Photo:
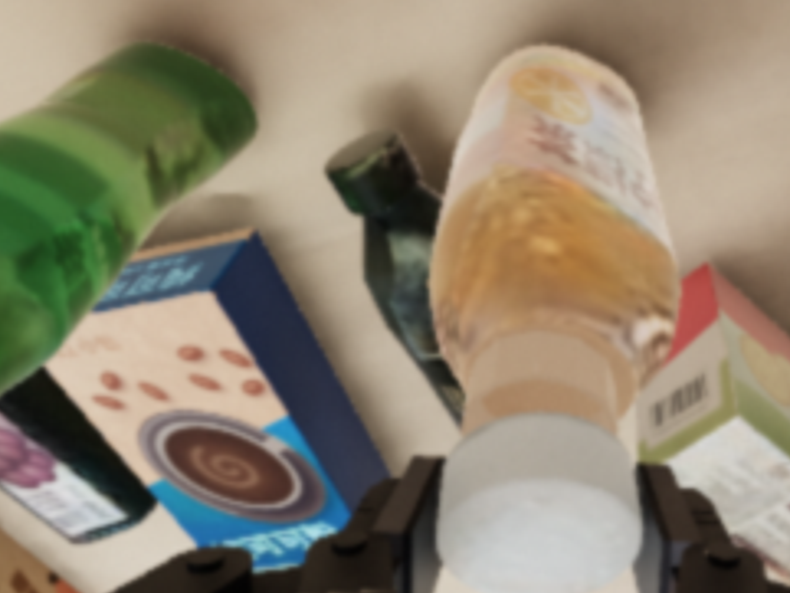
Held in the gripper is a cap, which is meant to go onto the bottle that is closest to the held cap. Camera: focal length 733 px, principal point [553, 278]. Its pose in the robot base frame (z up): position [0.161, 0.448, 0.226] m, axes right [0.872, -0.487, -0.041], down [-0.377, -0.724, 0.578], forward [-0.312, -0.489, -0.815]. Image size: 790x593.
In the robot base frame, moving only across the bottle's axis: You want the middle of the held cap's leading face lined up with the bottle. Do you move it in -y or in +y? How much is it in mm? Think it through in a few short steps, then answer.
Move right ≈ -0.5 mm, along [0.84, -0.54, 0.00]
Move away from the camera ≈ -3.5 mm, along [-0.54, -0.84, 0.00]
y: -0.5 × -0.54 + -3.5 × -0.84 = 3.2 mm
So: +y, 3.2 mm
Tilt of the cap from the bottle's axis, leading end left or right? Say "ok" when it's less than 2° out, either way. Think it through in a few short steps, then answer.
Leading end at [537, 476]
10 mm back along its center line: [539, 517]
If it were straight, that would be at [534, 517]
The difference has a component of 4.4 px right
At about 5.17 px/mm, that's 4.4 / 5.17 = 0.9 mm
Its back end leans asin(0.9 / 10) = 5° that way, so its leading end points left
So: Left
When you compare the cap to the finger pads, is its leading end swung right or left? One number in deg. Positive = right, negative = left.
-4
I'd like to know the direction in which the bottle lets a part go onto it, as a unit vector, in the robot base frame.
[0.00, 0.00, -1.00]
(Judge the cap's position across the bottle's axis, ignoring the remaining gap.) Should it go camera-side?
Yes.
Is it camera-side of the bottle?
No.
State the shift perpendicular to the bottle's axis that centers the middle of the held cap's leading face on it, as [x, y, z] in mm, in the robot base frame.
[1.5, 3.2, 0.0]
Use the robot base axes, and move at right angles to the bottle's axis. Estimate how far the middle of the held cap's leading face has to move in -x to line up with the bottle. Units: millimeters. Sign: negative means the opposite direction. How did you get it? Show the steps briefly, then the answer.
Move right ≈ -0.5 mm, along [0.84, -0.54, 0.00]
Move away from the camera ≈ -3.5 mm, along [-0.54, -0.84, 0.00]
x: -0.5 × 0.84 + -3.5 × -0.54 = 1.5 mm
So: -1.5
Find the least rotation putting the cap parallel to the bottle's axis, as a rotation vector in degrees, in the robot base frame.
[-3, -4, 0]
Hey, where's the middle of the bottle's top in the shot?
[538, 432]
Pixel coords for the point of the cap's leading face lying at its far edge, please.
[533, 534]
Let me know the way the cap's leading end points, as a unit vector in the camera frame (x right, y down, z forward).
[-0.04, -0.59, 0.81]
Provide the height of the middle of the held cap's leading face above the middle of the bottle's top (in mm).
8.7 mm
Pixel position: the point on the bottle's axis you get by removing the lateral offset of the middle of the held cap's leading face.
[536, 464]
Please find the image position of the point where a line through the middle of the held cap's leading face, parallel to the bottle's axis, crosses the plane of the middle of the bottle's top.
[540, 443]
